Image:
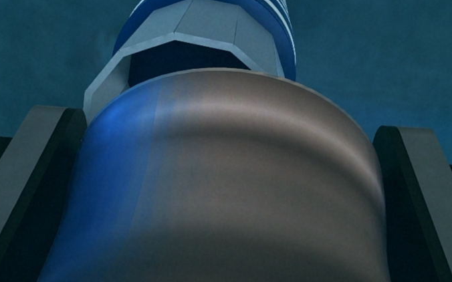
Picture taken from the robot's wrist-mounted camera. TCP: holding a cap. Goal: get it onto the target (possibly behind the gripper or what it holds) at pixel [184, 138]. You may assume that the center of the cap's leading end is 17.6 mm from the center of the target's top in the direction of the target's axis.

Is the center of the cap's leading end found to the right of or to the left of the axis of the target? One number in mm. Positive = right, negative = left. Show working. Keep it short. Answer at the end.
Leading end at [225, 192], target at [184, 138]
Gap along the axis ≈ 17.6 mm
Pushed straight on, it lands at [230, 143]
Its miss has a component of 45.4 px right
Scale that way ≈ 5.32 px/mm
Offset = 45.4 / 5.32 = 8.5 mm
So: 8.5
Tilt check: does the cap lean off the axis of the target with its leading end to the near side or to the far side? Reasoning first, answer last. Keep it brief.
Leading end at [225, 192]
10 mm back along its center line: [220, 245]
If it were straight, that would be at [221, 230]
The difference has a component of 16.5 px to the far side
At about 5.89 px/mm, that's 16.5 / 5.89 = 2.8 mm
Its tail end leans asin(2.8 / 10) = 16° that way, so its leading end points to the near side
So: Near side
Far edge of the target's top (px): [169, 226]
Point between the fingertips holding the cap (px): [225, 177]
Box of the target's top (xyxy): [80, 32, 293, 228]
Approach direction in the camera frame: [0.09, -0.40, 0.91]
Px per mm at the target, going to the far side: 4.8
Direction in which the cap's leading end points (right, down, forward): [0.10, -0.64, 0.76]
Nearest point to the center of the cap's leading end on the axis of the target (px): [171, 186]
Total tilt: 16°
